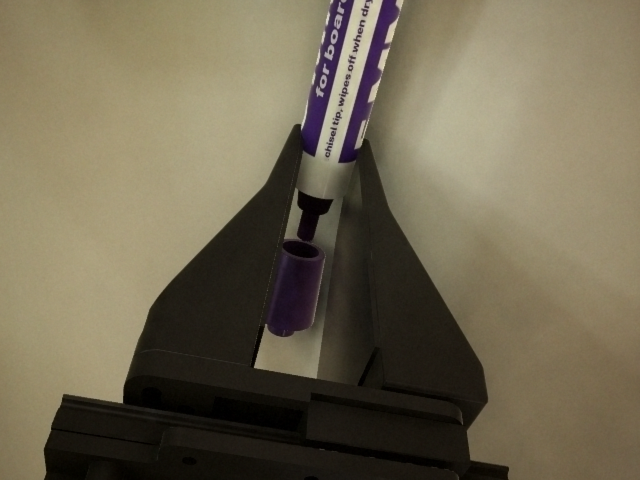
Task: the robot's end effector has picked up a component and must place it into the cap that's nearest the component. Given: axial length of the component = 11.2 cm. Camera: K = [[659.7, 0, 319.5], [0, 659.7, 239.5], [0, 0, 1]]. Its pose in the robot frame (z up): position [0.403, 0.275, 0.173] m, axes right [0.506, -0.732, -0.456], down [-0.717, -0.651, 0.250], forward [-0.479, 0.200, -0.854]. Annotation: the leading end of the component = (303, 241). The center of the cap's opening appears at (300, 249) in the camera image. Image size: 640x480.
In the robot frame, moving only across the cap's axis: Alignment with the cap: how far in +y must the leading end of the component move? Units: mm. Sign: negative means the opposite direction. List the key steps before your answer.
Move right ≈ -0.3 mm, along [0.31, -0.86, -0.40]
Move away from the camera ≈ 3.3 mm, along [-0.15, 0.38, -0.92]
y: -0.3 × -0.86 + 3.3 × 0.38 = 1.5 mm
=> 1.5
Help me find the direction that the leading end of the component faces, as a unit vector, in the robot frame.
[-0.96, -0.26, -0.14]
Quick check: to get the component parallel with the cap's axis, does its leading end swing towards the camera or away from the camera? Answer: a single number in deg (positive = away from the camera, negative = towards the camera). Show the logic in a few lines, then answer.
If it were straight, the component would be seen about 68° from end-on
It's seen about 58° from end-on
Its tail end leans 68 - 58 = 10° towards the camera, so its leading end points away from the camera
=> -10
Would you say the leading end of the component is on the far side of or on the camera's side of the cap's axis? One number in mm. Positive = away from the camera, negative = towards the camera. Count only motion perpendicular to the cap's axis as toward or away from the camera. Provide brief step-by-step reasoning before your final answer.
Leading end at (303, 241), cap at (300, 249)
Gap along the axis ≈ 4.0 mm
Pushed straight in, it lands at (300, 253)
Its miss has a component of 4.4 px towards the camera
Scale that way ≈ 1.35 px/mm
Offset = 4.4 / 1.35 = 3.3 mm
=> -3.3
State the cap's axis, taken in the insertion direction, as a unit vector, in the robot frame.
[-0.94, -0.34, 0.01]
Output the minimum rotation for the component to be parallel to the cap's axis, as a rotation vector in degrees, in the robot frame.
[-3, 8, 4]
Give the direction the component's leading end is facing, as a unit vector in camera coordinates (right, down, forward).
[-0.23, 0.82, 0.52]
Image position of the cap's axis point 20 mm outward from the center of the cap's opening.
(316, 186)
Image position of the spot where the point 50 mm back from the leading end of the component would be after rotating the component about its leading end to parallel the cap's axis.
(346, 69)
